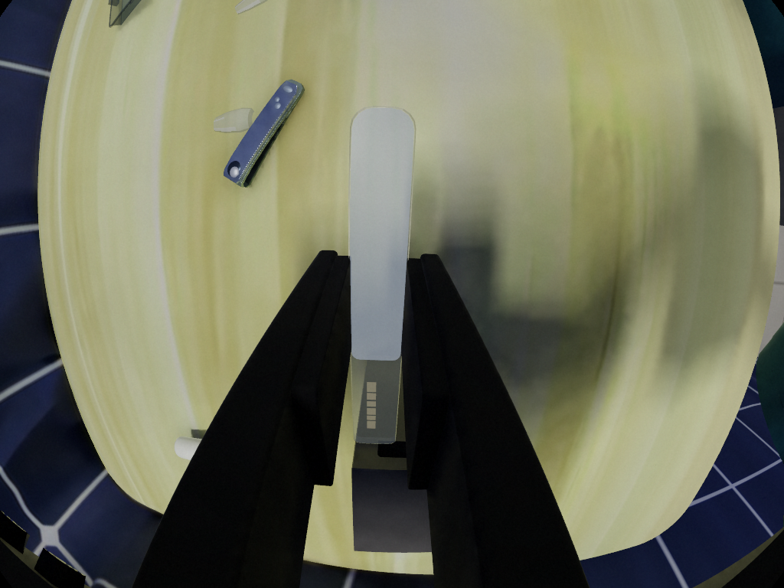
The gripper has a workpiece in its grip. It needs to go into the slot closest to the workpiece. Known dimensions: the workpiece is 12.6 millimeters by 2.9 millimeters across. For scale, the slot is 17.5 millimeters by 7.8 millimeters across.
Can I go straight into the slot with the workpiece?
No. Swing the workpiece's back end 11° further from the camera, pivoting on its leading end. Shift the workpiece 9.9 mm to the right and 2.3 mm nearer to the camera. Then push it straight in.

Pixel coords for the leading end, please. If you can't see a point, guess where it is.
(374, 440)

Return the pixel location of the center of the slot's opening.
(407, 449)

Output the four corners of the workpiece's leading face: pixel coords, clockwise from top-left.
(354, 436), (394, 437), (395, 444), (354, 443)

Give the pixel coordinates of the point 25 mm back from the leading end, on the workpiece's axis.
(375, 379)

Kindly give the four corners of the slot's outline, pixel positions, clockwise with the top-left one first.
(378, 440), (434, 441), (437, 457), (377, 456)

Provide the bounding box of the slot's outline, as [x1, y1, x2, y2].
[377, 440, 437, 457]

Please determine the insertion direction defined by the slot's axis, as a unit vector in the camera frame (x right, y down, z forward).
[-0.05, 0.97, 0.24]

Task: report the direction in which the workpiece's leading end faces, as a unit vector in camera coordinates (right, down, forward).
[-0.04, 0.91, 0.42]

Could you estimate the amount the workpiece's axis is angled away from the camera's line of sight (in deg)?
40°

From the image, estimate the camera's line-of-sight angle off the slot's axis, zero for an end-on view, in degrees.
49°

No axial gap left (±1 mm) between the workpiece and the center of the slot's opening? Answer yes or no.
Yes

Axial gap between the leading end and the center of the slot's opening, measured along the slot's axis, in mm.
0.7 mm

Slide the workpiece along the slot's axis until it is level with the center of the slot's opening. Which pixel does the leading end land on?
(374, 442)

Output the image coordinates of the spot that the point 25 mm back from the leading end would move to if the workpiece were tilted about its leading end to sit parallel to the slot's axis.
(377, 369)
